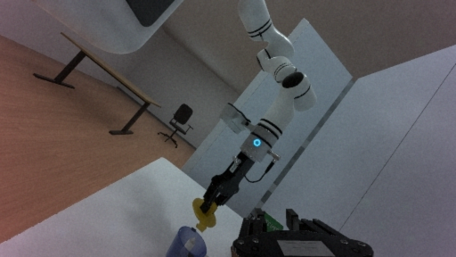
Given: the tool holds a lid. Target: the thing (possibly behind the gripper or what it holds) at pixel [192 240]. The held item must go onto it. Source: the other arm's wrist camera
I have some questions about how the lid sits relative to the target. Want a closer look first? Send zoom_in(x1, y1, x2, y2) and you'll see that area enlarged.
zoom_in(150, 157, 250, 257)
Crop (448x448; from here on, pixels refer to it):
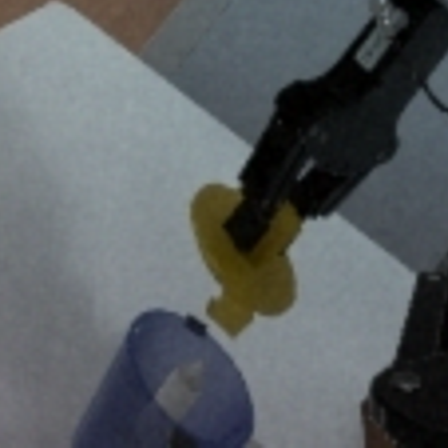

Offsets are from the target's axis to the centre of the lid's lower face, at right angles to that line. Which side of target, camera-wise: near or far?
Far.

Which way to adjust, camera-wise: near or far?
Near.

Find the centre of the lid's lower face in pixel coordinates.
[229, 260]

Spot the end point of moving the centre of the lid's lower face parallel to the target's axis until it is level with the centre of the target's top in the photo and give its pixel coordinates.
[191, 309]

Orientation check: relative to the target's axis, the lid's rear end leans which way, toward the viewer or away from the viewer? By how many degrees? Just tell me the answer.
5° toward

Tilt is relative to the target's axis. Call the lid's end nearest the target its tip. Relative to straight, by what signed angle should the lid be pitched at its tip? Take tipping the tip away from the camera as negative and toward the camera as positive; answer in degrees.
+5°

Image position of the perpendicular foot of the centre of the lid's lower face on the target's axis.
[235, 318]

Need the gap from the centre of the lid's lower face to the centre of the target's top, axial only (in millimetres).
29

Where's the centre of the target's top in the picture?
[192, 374]

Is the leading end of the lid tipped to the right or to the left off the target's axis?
Left

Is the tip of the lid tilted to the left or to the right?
The tip is tilted to the left.

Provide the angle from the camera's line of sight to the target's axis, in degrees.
61
